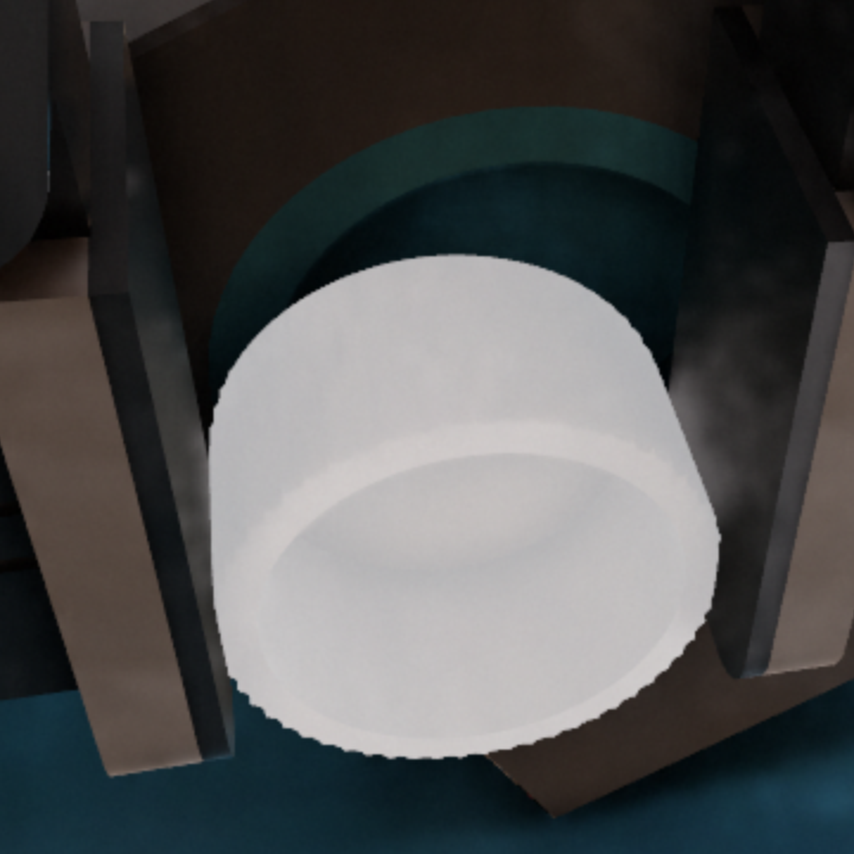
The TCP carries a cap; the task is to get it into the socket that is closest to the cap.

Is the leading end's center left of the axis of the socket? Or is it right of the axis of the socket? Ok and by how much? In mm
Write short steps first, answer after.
Leading end at (443, 420), socket at (523, 363)
Gap along the axis ≈ 2.3 mm
Pushed straight in, it lands at (438, 399)
Its miss has a component of 90.9 px left
Scale that way ≈ 14.38 px/mm
Offset = 90.9 / 14.38 = 6.3 mm
Answer: Left, 6.3 mm
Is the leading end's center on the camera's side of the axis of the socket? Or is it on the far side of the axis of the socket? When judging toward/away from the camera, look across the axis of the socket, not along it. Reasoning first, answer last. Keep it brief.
Leading end at (443, 420), socket at (523, 363)
Gap along the axis ≈ 2.3 mm
Pushed straight in, it lands at (438, 399)
Its miss has a component of 16.9 px away from the camera
Scale that way ≈ 10.54 px/mm
Offset = 16.9 / 10.54 = 1.6 mm
Answer: Far side
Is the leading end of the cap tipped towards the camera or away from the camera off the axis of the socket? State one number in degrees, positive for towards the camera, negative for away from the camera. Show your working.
Leading end at (443, 420)
10 mm back along its center line: (463, 522)
If it were straight, that would be at (464, 523)
The difference has a component of 1.1 px towards the camera
At about 10.41 px/mm, that's 1.1 / 10.41 = 0.1 mm
Its back end leans asin(0.1 / 10) = 1° that way, so its leading end points away from the camera
Answer: -1
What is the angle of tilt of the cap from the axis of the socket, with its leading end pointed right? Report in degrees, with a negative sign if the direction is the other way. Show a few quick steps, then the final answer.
Leading end at (443, 420)
10 mm back along its center line: (463, 522)
If it were straight, that would be at (464, 523)
The difference has a component of 1.1 px left
At about 15.56 px/mm, that's 1.1 / 15.56 = 0.1 mm
Its back end leans asin(0.1 / 10) = 1° that way, so its leading end points right
Answer: 1
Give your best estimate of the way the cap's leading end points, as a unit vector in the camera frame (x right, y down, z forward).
[-0.28, -0.70, 0.66]
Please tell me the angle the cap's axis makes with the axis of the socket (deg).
1°
